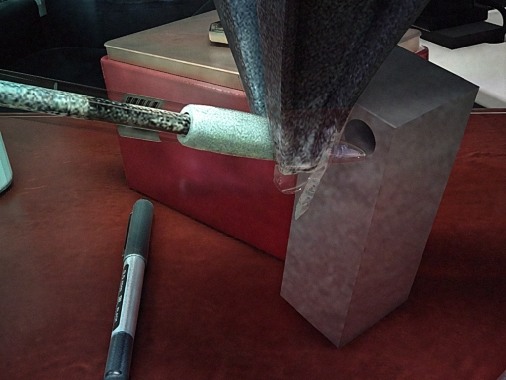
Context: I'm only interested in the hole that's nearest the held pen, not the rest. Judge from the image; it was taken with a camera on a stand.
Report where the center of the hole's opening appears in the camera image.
(359, 138)

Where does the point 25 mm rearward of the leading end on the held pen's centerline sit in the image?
(290, 143)

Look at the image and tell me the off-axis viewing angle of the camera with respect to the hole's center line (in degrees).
47

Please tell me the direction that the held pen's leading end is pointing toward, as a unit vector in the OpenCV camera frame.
[0.84, 0.10, 0.53]

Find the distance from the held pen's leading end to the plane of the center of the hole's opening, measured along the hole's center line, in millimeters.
6.9

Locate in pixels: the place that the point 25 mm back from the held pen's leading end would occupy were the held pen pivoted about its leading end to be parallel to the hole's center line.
(298, 187)

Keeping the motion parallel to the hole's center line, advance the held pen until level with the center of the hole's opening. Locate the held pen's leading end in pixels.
(378, 147)

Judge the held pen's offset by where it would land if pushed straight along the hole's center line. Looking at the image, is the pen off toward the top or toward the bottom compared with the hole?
It's off toward the bottom of the image.

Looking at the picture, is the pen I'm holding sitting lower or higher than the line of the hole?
lower

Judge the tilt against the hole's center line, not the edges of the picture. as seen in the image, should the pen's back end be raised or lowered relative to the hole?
it should be lowered.

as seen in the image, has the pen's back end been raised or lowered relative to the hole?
it's been raised.

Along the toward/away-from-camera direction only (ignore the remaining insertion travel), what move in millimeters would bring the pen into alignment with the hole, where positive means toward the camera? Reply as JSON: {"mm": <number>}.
{"mm": -5.5}

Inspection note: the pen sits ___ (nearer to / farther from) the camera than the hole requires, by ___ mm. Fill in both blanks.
Nearer to, 5.5 mm
